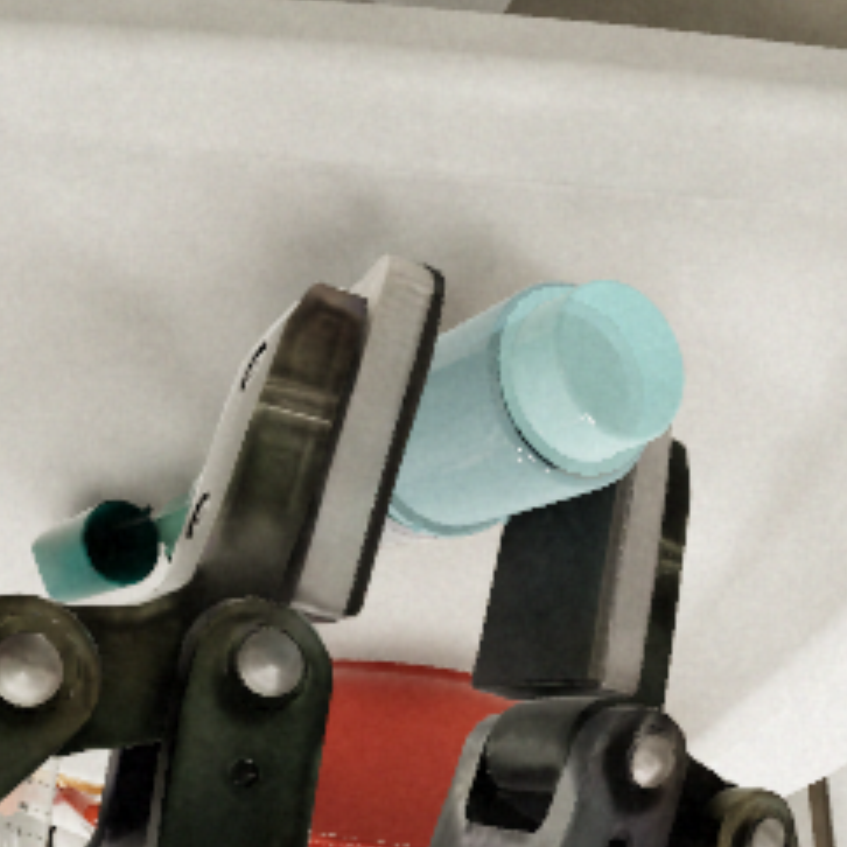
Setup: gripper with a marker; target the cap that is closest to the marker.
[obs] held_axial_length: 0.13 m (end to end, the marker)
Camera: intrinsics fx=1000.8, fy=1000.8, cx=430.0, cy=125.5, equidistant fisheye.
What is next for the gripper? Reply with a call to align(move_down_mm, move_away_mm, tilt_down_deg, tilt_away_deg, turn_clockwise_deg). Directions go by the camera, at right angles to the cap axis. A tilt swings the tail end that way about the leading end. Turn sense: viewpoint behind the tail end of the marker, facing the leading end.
align(-3.3, -9.3, 0, 14, 0)

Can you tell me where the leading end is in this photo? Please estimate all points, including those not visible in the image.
(188, 535)

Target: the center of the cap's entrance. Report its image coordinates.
(122, 542)

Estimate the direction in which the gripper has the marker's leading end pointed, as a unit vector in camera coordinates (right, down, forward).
[-0.50, 0.46, 0.73]

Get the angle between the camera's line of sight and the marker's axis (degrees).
18°

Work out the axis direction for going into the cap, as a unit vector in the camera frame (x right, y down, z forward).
[-0.67, 0.49, 0.55]

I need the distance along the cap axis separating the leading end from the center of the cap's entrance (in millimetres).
9.9 mm

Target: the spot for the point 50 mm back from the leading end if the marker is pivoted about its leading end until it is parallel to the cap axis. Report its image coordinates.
(342, 473)
